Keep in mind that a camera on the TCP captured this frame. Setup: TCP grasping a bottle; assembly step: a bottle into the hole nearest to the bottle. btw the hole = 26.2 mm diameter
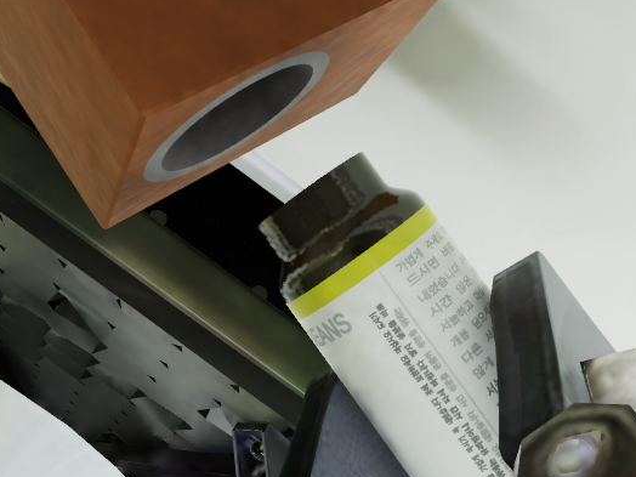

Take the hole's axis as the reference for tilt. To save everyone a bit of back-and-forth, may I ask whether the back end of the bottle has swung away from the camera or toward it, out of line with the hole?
Away

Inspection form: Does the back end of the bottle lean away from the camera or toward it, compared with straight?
The back end leans 2.3° away from the camera.

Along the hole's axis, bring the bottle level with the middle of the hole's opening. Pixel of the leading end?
(252, 104)

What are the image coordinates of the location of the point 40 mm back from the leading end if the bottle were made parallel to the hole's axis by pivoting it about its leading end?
(474, 430)

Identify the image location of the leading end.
(310, 189)

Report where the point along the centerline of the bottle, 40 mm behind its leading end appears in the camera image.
(478, 422)

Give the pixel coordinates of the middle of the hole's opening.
(238, 119)

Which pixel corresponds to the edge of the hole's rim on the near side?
(224, 100)

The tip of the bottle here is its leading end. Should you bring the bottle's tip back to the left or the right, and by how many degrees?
The right, 1.6°

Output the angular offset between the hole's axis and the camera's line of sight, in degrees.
76.7°

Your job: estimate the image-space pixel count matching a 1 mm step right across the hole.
6.9

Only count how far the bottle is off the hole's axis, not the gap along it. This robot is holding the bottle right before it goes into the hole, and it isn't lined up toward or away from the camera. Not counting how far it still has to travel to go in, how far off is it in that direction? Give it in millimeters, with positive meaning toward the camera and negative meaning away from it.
+2.8 mm

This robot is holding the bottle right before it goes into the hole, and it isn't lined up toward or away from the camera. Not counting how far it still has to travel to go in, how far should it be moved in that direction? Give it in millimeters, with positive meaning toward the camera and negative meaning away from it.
-2.8 mm

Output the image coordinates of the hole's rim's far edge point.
(250, 134)
